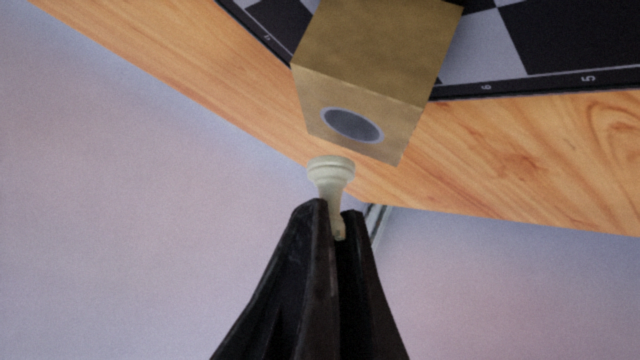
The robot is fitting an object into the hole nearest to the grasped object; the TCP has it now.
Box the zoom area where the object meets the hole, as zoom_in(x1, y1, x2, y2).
zoom_in(240, 70, 430, 260)
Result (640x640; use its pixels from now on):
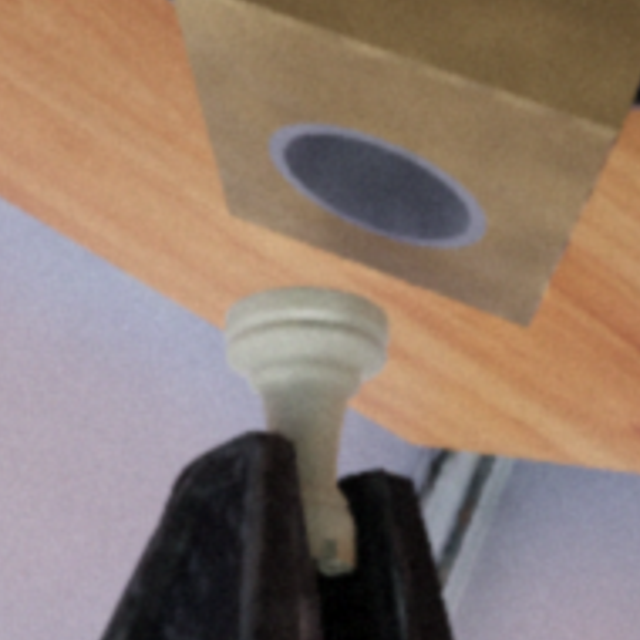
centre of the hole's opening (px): [375, 189]
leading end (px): [307, 318]
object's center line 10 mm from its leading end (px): [304, 405]
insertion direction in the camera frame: [0.40, -0.89, 0.21]
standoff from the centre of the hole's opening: 14 mm
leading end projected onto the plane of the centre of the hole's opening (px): [357, 203]
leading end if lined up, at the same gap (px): [323, 309]
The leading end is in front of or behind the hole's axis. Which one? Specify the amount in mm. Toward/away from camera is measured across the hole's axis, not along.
6 mm behind
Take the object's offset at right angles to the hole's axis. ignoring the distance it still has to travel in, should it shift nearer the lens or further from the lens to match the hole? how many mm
nearer the lens, 6 mm
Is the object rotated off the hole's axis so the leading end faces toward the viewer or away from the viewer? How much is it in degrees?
9° away
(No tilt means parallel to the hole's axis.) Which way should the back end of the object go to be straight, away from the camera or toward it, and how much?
Away from the camera, 9 degrees.
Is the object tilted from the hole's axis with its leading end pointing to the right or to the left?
left
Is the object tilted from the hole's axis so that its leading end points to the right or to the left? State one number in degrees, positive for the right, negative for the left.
-20
